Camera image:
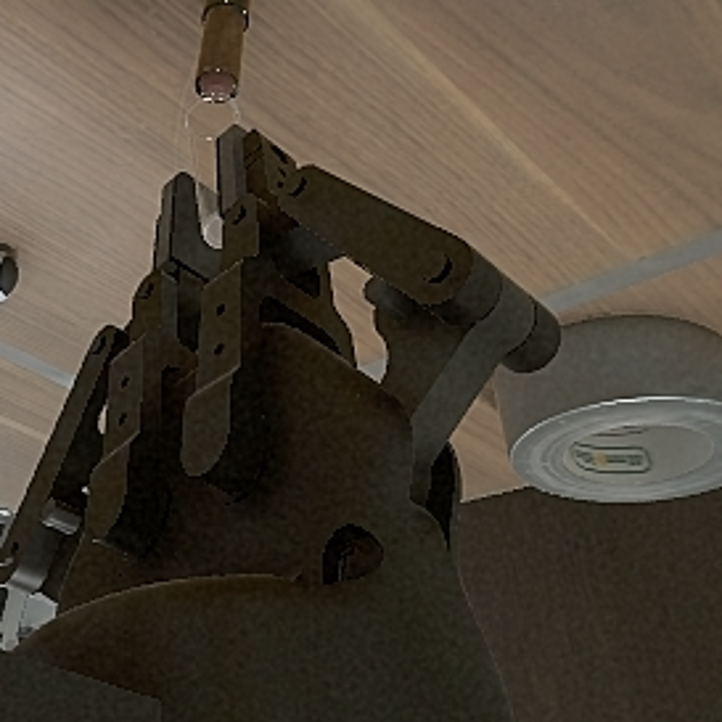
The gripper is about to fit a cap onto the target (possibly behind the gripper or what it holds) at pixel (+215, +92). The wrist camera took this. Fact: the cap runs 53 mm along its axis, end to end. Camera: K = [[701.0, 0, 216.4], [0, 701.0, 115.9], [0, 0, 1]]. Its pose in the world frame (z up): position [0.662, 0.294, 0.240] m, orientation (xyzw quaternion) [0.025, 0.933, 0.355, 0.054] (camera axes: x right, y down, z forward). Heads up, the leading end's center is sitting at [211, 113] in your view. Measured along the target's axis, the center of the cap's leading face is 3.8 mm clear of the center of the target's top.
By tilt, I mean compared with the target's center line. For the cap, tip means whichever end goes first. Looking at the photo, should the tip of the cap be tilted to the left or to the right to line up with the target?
To the right.
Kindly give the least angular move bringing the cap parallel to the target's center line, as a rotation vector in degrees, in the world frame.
[-3, 12, 0]
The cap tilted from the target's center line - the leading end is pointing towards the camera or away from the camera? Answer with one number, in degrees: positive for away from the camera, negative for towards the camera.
5
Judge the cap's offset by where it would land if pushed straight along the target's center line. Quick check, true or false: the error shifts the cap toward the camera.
False
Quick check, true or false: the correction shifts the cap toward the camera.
True
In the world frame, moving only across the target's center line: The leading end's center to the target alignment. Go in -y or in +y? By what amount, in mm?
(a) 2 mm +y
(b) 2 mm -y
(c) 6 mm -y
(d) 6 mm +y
c
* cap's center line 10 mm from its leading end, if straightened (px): [208, 134]
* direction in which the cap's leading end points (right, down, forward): [-0.12, -0.61, 0.78]
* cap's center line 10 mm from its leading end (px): [215, 132]
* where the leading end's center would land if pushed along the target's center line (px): [212, 106]
